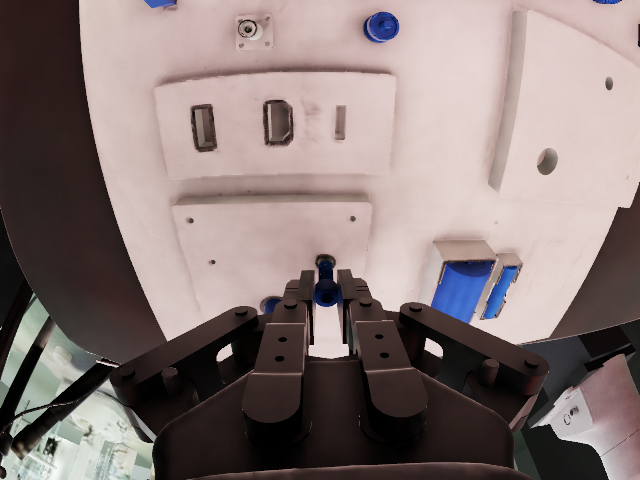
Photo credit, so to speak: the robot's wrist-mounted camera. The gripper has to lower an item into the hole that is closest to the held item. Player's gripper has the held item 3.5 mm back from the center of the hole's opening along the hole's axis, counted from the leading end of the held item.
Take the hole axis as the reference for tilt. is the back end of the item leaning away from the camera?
no

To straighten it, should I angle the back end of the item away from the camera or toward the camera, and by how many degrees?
Away from the camera, 2.3 degrees
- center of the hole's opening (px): (325,262)
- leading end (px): (325,265)
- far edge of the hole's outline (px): (325,268)
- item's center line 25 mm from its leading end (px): (326,294)
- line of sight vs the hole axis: 37.4°
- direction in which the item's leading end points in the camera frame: [-0.01, -0.51, 0.86]
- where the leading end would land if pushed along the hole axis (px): (325,262)
